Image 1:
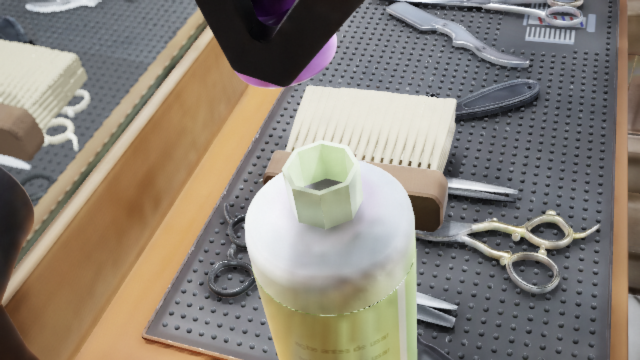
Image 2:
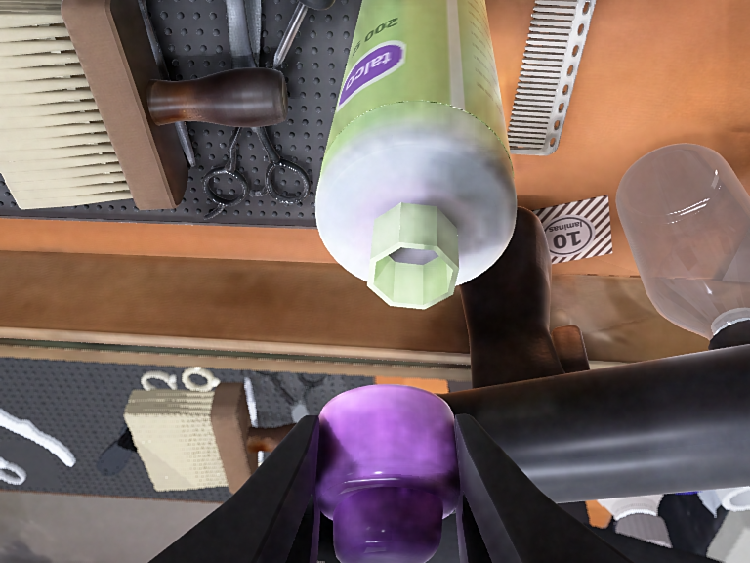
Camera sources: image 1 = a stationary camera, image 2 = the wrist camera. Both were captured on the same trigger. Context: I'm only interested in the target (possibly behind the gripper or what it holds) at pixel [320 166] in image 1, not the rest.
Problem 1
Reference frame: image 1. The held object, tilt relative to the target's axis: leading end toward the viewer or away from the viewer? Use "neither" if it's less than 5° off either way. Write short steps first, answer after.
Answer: Leading end at (285, 54)
10 mm back along its center line: (275, 22)
If it were straight, that would be at (279, 20)
The difference has a component of 0.9 px toward the viewer
At about 2.13 px/mm, that's 0.9 / 2.13 = 0.4 mm
Its tail end leans asin(0.4 / 10) = 2° that way, so its leading end points away from the viewer
Final answer: neither
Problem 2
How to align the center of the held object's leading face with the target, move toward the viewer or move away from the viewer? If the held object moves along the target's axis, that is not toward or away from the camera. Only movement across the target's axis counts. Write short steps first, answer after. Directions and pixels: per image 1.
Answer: Image 1: leading end at (285, 54), target at (320, 166)
Image 2: leading end at (385, 418), target at (412, 277)
Let g be the gap along the axis, d the offset away from image 1's camera, and s the offset to the right in image 1
s ≈ -4.5 mm
In image 1 it looks 29.6 mm out along the axis: 0.73 g + 0.69 d + 0.01 s = 29.6
In image 2 it looks -4.2 mm across the axis (right is positive): -0.91 d - 0.42 s = -4.2
Solving: g = 34.3 mm, d = 6.7 mm
Final answer: toward
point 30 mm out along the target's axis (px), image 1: (307, 81)
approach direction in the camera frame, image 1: [0.11, 0.71, 0.70]
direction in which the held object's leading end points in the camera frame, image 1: [0.20, 0.66, 0.73]
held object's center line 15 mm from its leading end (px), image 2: (387, 490)
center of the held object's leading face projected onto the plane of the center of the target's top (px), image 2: (394, 297)
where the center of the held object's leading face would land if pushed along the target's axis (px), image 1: (302, 153)
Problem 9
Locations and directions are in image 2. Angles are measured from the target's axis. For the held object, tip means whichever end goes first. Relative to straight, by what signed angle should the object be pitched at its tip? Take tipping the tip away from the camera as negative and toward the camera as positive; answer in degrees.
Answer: -4°
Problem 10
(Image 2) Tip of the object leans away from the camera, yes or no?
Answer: No
